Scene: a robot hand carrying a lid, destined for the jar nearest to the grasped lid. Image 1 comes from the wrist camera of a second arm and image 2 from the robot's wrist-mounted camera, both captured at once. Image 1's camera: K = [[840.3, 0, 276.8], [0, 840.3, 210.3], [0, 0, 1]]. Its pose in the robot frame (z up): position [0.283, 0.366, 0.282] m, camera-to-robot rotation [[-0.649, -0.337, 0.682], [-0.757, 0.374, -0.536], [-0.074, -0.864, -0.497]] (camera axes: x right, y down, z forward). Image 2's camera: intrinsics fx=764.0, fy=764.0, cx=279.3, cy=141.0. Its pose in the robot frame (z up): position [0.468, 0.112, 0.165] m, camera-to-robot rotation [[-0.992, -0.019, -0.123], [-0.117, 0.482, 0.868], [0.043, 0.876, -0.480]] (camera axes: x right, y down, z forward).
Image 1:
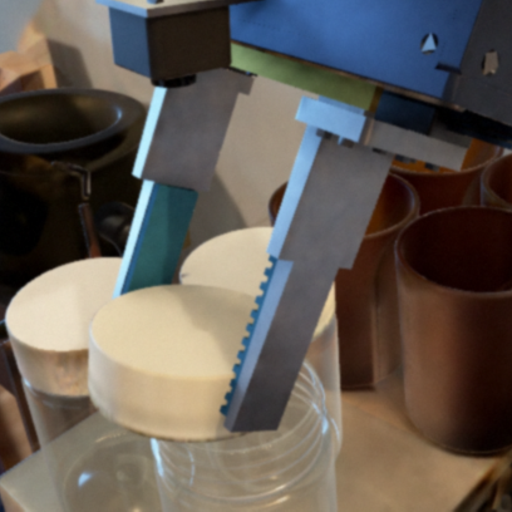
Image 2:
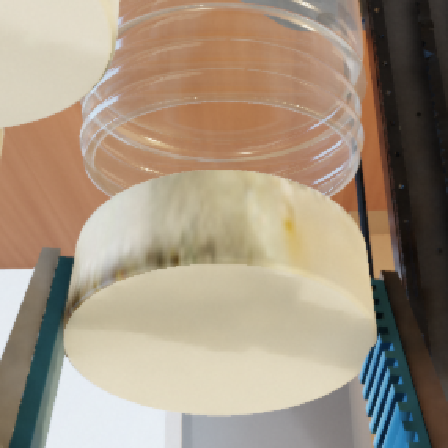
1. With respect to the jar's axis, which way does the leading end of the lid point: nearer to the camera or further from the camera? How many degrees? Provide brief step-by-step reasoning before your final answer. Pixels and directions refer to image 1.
If it were straight, the lid would be seen about 49° from end-on
It's seen about 59° from end-on
Its back end leans 59 - 49 = 10° further from the camera, so its leading end points nearer to the camera
Answer: nearer, 10°
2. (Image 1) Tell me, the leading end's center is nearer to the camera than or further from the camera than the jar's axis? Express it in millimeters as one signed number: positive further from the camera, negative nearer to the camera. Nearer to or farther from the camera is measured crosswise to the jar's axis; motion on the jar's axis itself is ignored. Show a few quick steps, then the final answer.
Image 1: leading end at (189, 385), jar at (236, 391)
Image 2: leading end at (223, 262), jar at (223, 169)
Let g be the gap along the axis, d the offset away from image 1's camera, and s the offset to the right in image 1
s ≈ -14.2 mm
In image 1 it looks 3.8 mm out along the axis: 0.75 g + 0.66 d + 0.02 s = 3.8
In image 2 it looks 20.0 mm out along the axis: 0.89 g - 0.25 d - 0.37 s = 20.0
Solving: g = 13.9 mm, d = -9.6 mm
Answer: -9.6
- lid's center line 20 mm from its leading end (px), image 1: (193, 326)
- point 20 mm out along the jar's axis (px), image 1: (229, 343)
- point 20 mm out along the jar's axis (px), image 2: (224, 263)
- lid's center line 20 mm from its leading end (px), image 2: (220, 348)
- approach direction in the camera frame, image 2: [-0.04, -0.88, 0.48]
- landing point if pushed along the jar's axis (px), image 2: (222, 203)
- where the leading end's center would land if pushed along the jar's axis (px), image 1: (195, 418)
